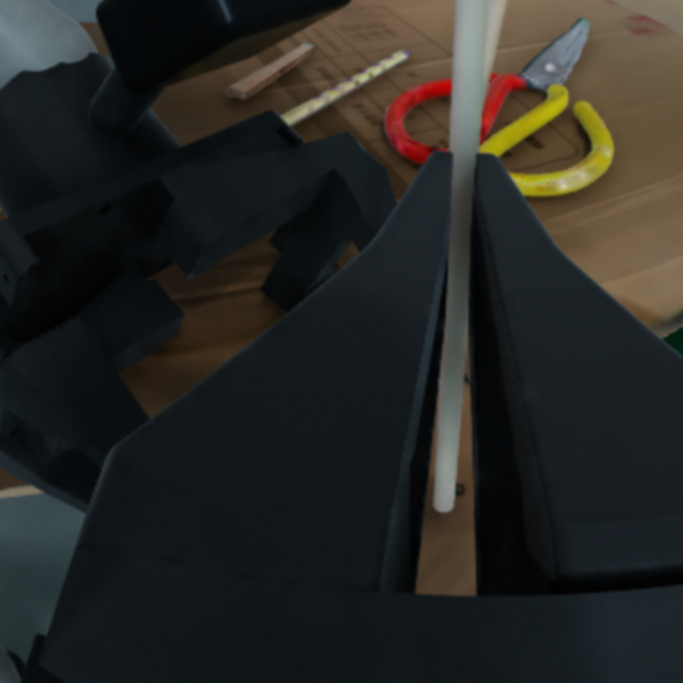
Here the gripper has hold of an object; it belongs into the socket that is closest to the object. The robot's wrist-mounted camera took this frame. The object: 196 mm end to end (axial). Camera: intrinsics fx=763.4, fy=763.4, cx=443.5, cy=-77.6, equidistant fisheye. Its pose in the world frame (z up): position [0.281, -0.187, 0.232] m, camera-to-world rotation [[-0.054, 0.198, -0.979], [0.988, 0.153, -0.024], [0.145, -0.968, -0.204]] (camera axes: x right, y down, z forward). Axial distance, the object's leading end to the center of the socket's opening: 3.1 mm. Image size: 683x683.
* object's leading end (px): (443, 505)
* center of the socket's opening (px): (456, 488)
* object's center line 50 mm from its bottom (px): (451, 379)
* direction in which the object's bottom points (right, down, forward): [-0.03, 0.96, 0.28]
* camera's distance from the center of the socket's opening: 20.0 cm
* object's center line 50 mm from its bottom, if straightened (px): (481, 366)
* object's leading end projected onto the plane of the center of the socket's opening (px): (441, 512)

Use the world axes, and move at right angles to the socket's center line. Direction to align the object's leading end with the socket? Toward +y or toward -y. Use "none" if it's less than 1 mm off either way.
+y

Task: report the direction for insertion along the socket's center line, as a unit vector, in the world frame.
[0.00, 0.00, -1.00]

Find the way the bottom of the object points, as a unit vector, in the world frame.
[-0.09, 0.11, -0.99]

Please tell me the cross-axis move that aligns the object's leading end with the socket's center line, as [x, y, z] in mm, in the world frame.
[-8.0, 3.1, 0.0]

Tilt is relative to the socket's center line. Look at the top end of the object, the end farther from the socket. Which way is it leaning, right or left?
Left

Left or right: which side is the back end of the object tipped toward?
Left

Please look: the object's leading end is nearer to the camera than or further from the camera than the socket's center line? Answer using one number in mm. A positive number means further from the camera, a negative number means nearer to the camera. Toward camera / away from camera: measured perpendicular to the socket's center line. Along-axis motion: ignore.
-8
